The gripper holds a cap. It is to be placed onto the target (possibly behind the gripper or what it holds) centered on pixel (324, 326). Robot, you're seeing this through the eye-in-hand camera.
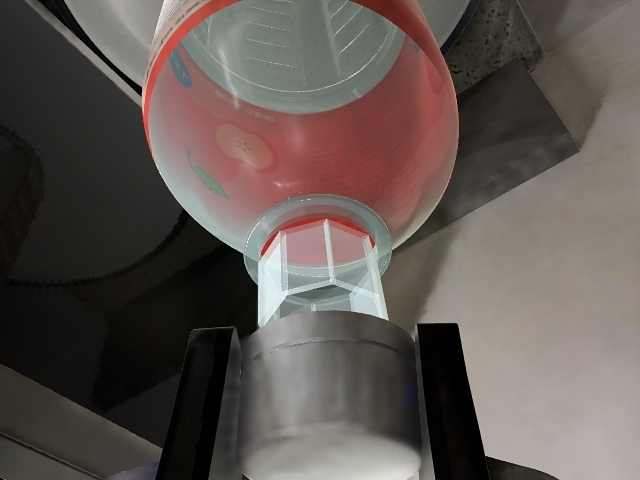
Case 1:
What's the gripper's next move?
Swing the cap's rear end 4° right and 9° closer to the camera, pivoting on its leading end. Move the cap 3.2 mm farther from the camera. Then slide it straight on.
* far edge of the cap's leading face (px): (333, 393)
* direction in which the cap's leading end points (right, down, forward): [-0.01, -0.78, 0.63]
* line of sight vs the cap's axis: 62°
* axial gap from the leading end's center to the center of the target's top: 9.7 mm
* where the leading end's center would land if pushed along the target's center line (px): (325, 315)
